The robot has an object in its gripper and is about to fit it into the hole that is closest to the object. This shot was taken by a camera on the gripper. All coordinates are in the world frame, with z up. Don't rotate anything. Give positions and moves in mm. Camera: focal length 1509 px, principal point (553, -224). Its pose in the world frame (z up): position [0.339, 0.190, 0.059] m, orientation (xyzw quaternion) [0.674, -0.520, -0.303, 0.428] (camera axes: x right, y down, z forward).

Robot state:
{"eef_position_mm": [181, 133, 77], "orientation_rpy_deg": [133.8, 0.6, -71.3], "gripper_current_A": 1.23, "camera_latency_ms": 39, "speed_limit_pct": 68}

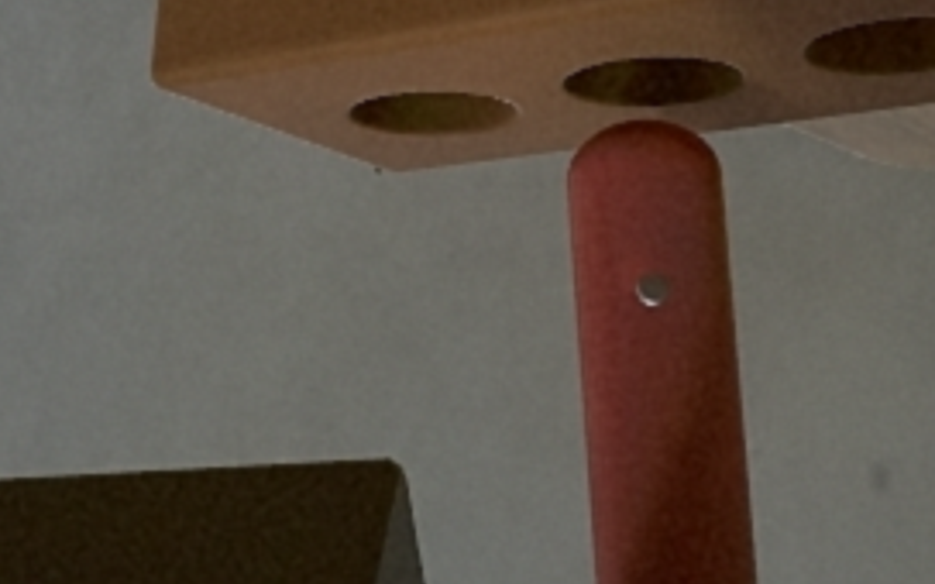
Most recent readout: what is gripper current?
1.23 A
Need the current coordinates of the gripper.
[181, 133, 77]
